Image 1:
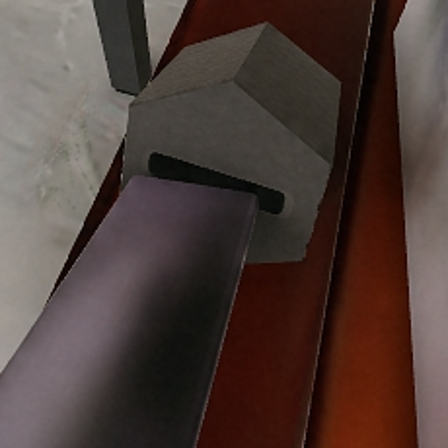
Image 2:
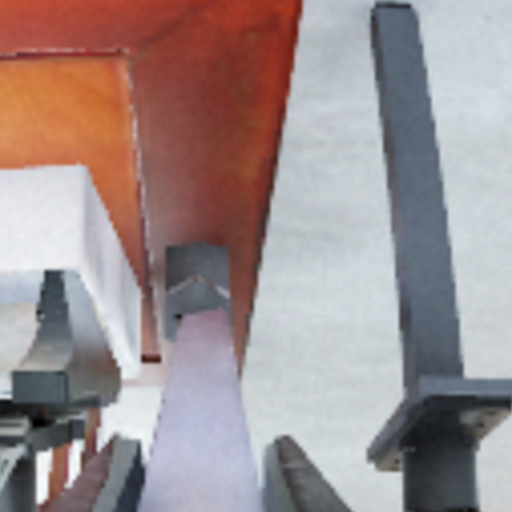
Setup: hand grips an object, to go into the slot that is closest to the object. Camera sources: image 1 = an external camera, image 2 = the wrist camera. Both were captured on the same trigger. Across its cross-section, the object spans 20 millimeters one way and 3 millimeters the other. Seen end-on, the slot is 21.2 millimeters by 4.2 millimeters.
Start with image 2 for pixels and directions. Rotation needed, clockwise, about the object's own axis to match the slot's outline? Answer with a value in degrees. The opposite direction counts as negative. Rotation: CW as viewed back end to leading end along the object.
11
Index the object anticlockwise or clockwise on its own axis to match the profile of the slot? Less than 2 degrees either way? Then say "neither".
clockwise
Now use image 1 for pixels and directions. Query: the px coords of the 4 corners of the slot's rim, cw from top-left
(150, 150), (287, 193), (281, 216), (147, 172)
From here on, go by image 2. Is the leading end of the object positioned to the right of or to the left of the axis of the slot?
right
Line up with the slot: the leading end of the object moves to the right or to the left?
left
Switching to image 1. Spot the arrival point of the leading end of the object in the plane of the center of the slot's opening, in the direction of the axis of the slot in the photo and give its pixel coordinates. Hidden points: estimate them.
(194, 186)
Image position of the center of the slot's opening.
(213, 182)
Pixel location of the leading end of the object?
(192, 191)
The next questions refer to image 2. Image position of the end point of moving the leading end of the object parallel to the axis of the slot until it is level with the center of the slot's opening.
(203, 314)
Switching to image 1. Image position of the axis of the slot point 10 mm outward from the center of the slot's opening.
(194, 220)
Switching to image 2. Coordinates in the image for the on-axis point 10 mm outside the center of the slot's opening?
(197, 322)
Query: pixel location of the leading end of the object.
(203, 315)
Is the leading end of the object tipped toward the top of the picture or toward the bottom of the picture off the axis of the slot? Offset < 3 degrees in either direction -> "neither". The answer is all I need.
neither
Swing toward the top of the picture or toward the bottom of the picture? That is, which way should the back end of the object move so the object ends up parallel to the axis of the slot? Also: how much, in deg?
down, 1 degree
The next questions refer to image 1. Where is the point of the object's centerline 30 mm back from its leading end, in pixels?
(117, 352)
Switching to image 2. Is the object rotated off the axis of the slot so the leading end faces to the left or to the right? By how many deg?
right, 1 degree
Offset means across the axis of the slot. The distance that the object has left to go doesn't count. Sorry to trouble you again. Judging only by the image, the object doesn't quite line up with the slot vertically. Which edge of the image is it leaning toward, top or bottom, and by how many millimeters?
Top, 1.9 mm
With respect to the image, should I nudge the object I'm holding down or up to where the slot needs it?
down
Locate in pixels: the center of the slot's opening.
(197, 319)
